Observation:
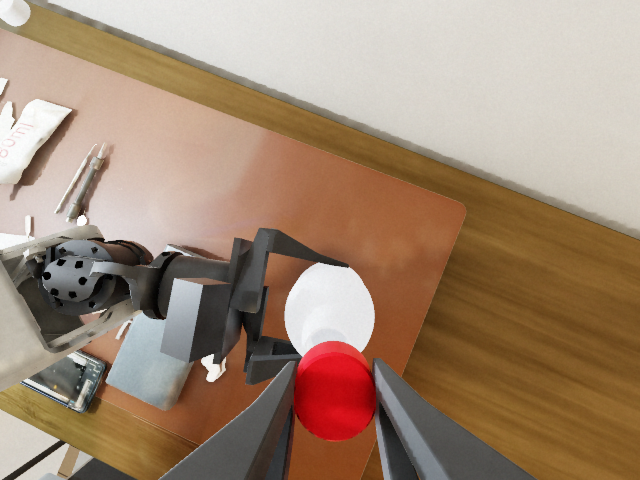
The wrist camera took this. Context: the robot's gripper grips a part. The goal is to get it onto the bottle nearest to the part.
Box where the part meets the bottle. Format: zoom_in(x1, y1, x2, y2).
zoom_in(260, 310, 400, 450)
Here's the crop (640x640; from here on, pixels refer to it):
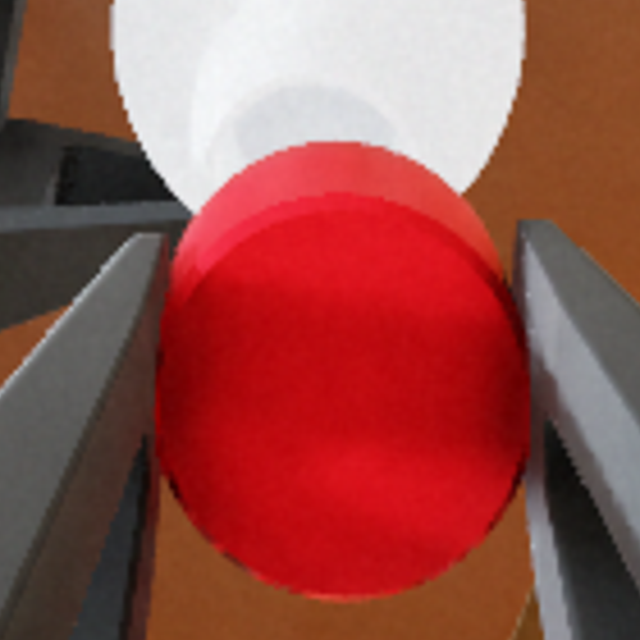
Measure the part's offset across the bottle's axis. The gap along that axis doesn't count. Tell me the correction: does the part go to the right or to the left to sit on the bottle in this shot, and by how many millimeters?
To the left, 2 millimeters
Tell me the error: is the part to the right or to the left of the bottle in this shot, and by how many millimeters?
To the right, 2 millimeters
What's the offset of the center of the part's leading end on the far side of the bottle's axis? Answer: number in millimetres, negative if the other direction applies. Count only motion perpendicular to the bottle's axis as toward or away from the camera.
3
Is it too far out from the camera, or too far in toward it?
Too far out from the camera, 3 mm.
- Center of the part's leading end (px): (337, 316)
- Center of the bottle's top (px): (312, 185)
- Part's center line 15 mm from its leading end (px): (342, 398)
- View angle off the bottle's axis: 18°
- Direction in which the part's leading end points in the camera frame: [0.02, 0.09, 1.00]
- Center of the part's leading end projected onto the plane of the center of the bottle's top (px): (334, 218)
